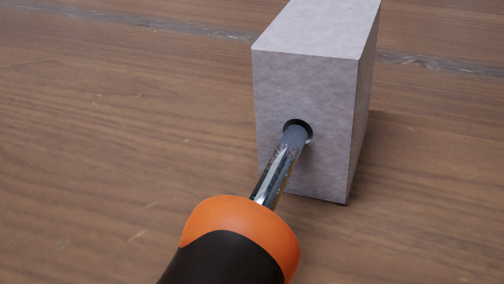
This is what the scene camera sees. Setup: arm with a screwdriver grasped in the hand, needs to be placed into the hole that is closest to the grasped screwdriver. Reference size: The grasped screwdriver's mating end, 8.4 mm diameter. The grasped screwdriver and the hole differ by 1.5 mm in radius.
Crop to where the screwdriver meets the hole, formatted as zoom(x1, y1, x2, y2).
zoom(240, 80, 340, 180)
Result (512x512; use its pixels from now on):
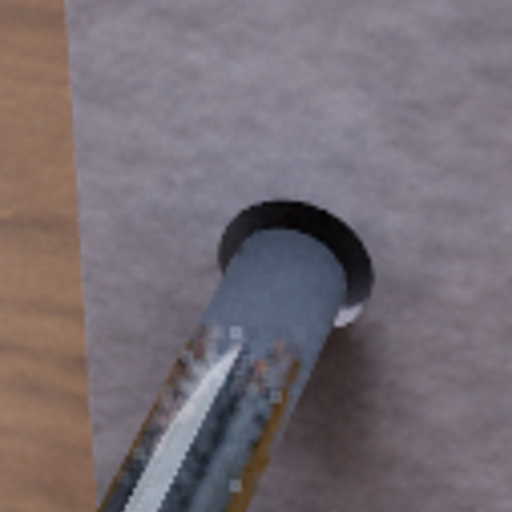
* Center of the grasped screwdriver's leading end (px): (290, 275)
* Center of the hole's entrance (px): (295, 267)
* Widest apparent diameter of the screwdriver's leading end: 119 px
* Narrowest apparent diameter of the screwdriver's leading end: 90 px
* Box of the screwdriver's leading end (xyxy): [233, 226, 347, 323]
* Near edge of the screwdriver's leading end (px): (310, 233)
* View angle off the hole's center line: 37°
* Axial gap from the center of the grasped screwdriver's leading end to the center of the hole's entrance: 1.6 mm
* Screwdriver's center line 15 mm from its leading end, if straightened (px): (229, 401)
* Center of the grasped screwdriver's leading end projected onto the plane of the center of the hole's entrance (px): (296, 262)
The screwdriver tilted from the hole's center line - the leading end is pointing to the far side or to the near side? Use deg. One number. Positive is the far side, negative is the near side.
-3
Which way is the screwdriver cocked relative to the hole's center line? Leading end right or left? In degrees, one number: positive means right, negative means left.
1
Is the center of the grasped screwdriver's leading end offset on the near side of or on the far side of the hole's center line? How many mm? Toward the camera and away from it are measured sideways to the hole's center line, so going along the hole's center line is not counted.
0.4 mm to the near side
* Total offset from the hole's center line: 0.4 mm
